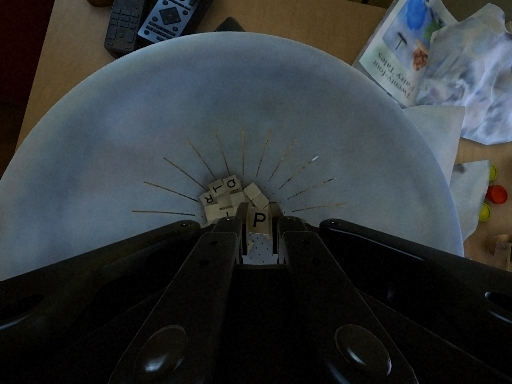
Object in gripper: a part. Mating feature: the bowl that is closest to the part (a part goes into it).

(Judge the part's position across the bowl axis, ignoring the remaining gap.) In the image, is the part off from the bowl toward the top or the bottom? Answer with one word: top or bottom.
top
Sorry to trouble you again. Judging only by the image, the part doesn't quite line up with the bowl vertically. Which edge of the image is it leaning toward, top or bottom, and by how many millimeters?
Top, 11 mm
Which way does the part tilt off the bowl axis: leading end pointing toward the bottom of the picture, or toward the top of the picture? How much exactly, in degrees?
Unclear from this view: somewhere between 5 degrees up and 41 degrees down. I'd look again from closer, or from another side.
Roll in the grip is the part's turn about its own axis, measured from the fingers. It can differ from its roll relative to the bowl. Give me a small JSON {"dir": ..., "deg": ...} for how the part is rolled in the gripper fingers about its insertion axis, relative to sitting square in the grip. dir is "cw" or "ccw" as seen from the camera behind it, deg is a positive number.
{"dir": "cw", "deg": 7}
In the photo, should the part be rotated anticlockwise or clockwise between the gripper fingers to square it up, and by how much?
It should be rotated 7° anticlockwise between the fingers.
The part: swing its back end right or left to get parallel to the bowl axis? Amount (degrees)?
Unclear from this view: probably between 24 degrees left and 23 degrees right. A closer look or another angle would help.
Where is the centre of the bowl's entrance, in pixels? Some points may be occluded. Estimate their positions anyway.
(245, 230)
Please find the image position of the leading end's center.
(260, 221)
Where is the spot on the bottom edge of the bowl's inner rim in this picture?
(245, 352)
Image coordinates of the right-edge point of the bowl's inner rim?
(351, 229)
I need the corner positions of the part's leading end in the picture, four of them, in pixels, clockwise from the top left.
(249, 208), (273, 211), (271, 235), (246, 232)
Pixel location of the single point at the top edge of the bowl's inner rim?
(246, 123)
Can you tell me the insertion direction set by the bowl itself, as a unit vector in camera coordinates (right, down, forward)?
[-0.09, 0.10, 0.99]
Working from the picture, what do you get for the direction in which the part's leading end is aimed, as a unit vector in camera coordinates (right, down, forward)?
[0.02, 0.34, 0.94]
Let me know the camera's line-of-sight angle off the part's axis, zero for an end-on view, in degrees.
10 degrees
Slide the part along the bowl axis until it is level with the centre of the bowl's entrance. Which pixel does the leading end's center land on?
(256, 218)
